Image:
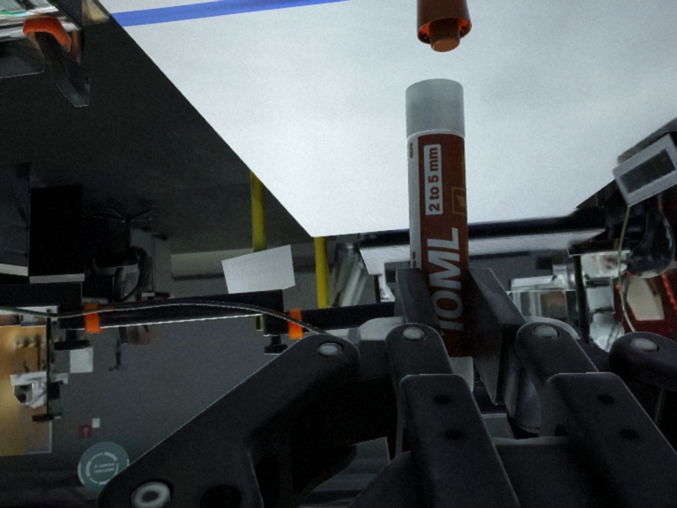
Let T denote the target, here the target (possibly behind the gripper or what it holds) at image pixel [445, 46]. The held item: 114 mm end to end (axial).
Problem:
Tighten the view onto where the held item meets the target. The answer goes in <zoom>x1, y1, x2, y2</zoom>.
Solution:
<zoom>290, 0, 570, 280</zoom>
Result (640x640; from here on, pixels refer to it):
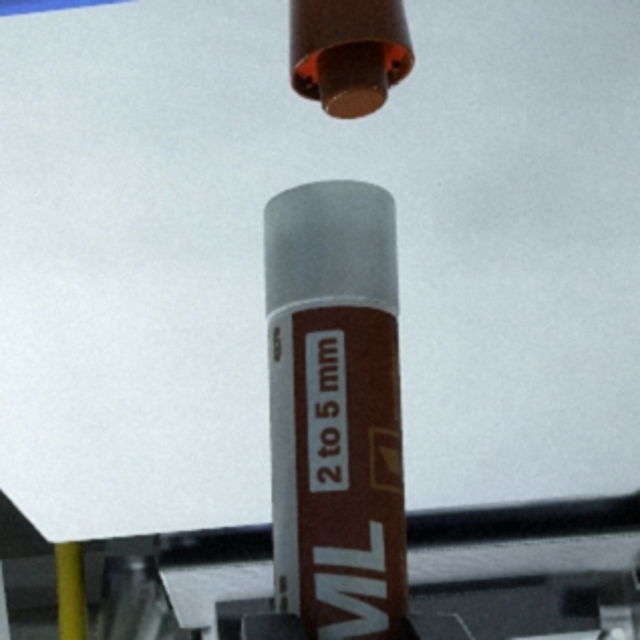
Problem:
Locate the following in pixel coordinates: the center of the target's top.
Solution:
(355, 105)
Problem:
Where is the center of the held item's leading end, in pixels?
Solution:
(328, 206)
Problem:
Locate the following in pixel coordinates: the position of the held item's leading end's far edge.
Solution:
(332, 231)
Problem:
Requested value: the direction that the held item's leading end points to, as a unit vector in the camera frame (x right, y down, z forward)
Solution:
[-0.01, -0.99, 0.13]
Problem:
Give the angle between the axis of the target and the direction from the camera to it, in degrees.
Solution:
64°
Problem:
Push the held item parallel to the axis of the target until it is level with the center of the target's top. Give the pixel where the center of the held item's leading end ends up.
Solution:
(312, 44)
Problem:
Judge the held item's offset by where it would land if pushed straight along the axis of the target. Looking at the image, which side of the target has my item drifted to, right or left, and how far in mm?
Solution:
Left, 5.2 mm
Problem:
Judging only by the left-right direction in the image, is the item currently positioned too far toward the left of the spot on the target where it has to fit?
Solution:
Yes
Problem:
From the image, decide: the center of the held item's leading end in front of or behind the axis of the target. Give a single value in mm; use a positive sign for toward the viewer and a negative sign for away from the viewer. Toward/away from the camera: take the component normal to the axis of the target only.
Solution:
20.0
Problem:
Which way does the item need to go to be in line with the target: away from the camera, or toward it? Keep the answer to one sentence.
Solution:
It needs to go away from the camera.
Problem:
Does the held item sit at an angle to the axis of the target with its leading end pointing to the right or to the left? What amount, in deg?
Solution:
Right, 4°
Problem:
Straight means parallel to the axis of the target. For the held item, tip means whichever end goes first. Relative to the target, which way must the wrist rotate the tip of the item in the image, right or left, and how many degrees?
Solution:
Left, 4 degrees
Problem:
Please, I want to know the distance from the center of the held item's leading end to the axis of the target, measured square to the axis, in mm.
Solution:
20.7 mm
